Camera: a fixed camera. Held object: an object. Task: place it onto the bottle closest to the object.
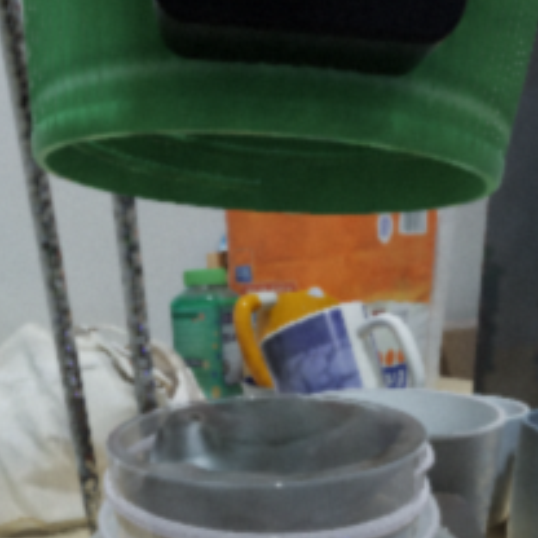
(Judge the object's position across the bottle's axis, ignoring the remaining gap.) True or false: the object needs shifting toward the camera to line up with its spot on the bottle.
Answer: True
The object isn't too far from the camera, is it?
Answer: Yes, it is.
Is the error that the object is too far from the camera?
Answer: Yes
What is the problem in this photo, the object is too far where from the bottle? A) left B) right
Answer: B
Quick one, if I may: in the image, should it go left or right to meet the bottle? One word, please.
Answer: left
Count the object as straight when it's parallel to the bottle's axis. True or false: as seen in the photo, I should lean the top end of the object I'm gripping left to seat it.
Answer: True
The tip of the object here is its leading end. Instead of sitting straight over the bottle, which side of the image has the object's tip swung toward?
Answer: Left
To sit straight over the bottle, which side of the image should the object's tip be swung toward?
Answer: Right
